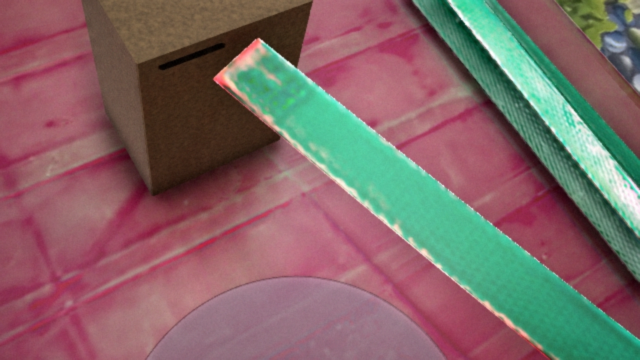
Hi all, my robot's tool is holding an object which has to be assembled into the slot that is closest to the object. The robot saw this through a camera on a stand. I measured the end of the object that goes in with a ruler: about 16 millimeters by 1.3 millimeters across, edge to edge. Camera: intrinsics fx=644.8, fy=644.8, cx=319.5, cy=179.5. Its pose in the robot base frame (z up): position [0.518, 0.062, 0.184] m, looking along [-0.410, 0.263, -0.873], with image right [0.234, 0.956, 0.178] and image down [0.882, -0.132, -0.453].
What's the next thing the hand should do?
Swing the object's tail end 17° left and 5° closer to the camera, pivoting on its leading end. Roll it 7° clockwise, as seen from its tail end. Shift the object 8.2 mm left and 2.5 mm closer to the camera. Then push it straight in.
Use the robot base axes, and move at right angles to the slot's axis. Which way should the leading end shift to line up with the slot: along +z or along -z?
-z
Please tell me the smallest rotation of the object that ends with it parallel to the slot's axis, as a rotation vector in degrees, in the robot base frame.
[-1, 2, -18]
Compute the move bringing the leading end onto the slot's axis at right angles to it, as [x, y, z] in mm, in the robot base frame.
[2.7, -8.1, -0.6]
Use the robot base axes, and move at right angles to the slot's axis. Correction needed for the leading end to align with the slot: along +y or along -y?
-y
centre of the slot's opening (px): (192, 56)
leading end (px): (235, 58)
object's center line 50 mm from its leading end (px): (406, 191)
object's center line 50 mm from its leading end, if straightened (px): (352, 234)
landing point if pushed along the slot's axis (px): (225, 42)
